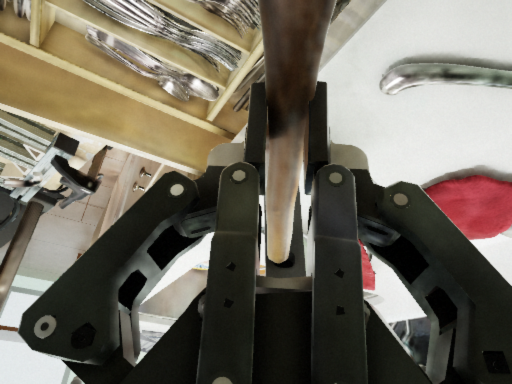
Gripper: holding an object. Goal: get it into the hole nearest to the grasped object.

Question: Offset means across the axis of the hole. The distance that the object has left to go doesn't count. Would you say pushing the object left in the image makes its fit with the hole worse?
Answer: Yes
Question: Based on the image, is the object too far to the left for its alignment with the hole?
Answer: Yes
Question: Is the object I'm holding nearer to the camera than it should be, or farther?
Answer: It's farther than it should be.
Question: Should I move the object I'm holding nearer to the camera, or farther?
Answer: I should move it nearer.
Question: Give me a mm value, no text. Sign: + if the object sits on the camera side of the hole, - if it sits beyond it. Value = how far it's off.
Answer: -2.6
